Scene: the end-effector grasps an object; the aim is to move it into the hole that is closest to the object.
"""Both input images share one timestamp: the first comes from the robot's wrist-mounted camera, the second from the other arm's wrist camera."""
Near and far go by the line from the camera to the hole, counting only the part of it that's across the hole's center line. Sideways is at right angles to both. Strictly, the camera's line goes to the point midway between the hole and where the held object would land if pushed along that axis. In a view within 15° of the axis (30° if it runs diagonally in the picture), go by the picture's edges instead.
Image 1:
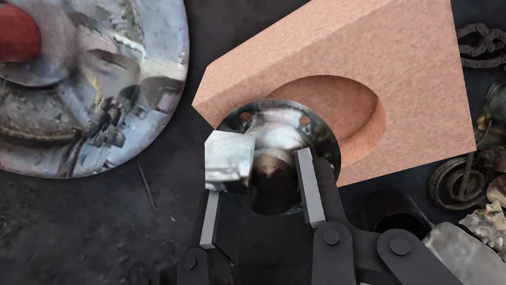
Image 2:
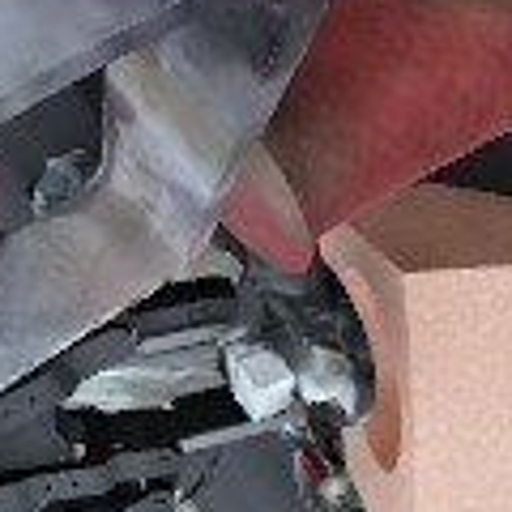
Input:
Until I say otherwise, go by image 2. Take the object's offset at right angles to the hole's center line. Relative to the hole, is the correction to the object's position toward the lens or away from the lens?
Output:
Away from the lens

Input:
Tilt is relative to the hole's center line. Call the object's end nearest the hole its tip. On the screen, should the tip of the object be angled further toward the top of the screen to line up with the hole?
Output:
No

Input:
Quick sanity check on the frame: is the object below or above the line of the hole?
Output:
Above

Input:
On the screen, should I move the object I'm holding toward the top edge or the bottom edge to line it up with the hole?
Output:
bottom

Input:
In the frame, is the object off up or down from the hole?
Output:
up

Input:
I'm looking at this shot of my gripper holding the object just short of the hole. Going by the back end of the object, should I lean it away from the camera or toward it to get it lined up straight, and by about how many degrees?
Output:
Away from the camera, 14.4°

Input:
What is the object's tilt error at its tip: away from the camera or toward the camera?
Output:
The tip is off by 14.4° away from the camera.
